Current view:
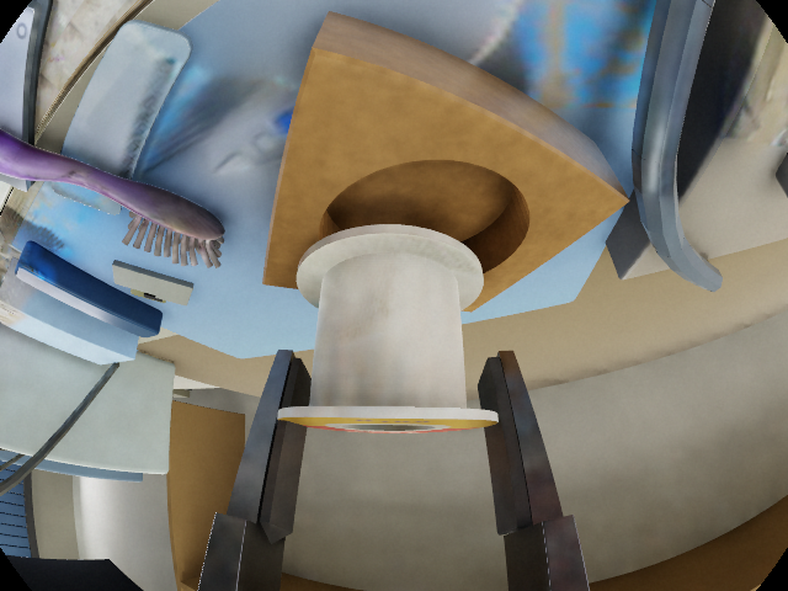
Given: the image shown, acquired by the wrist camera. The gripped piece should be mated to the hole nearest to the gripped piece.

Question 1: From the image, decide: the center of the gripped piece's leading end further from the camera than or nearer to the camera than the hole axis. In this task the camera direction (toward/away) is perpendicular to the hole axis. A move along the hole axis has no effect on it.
further
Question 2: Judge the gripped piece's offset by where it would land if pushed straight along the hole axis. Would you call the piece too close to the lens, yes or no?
No
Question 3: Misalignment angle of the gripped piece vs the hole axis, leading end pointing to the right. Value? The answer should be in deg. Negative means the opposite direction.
4
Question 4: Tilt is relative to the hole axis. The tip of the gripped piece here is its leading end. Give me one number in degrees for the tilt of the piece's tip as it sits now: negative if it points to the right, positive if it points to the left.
-4°
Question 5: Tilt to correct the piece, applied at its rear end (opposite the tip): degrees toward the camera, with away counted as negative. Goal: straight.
-2°
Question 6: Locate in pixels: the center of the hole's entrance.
(426, 241)
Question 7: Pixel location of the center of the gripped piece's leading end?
(389, 283)
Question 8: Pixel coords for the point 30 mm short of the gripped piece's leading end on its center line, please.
(388, 395)
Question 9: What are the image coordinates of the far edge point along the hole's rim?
(425, 288)
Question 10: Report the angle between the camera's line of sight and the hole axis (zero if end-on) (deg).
55 degrees
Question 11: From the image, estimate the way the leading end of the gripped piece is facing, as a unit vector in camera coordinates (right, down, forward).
[0.01, -0.89, 0.46]
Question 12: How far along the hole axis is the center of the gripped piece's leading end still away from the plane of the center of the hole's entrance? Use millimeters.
3.3 mm
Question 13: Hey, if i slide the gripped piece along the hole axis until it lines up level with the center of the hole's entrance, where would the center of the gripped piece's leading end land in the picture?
(389, 273)
